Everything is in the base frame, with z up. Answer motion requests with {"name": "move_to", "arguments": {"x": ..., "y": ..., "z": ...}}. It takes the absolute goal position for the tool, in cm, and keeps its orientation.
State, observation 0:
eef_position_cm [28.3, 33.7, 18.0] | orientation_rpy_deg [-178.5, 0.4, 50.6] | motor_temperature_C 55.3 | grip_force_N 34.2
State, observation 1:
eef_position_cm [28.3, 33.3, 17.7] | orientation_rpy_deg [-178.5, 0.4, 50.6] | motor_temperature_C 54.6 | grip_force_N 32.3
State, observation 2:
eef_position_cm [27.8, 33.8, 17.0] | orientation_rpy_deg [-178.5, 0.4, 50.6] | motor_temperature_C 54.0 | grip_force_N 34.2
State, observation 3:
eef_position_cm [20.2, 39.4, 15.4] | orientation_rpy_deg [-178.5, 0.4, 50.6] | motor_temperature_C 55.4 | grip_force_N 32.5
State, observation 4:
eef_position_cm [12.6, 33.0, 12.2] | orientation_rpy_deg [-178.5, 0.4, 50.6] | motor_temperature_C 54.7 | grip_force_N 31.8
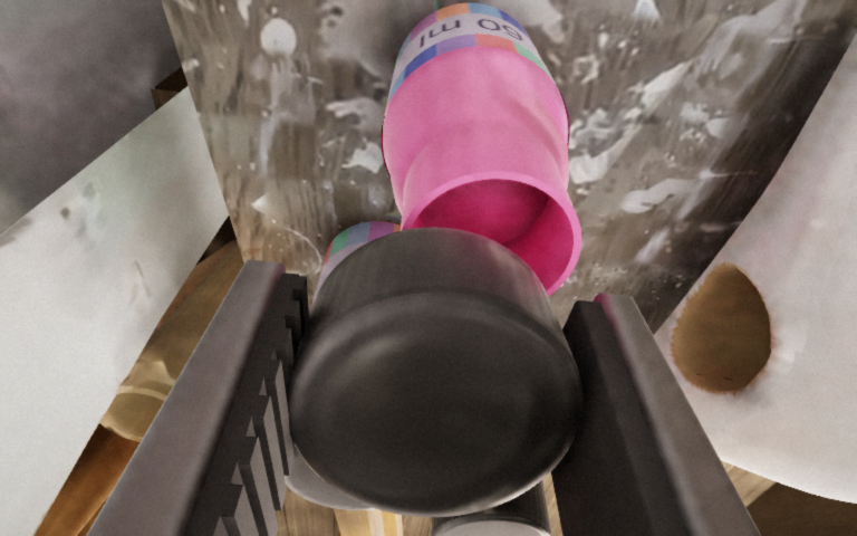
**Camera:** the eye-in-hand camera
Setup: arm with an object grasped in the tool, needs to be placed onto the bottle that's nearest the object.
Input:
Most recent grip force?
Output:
31.8 N
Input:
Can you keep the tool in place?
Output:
{"name": "move_to", "arguments": {"x": 12.6, "y": 33.0, "z": 12.2}}
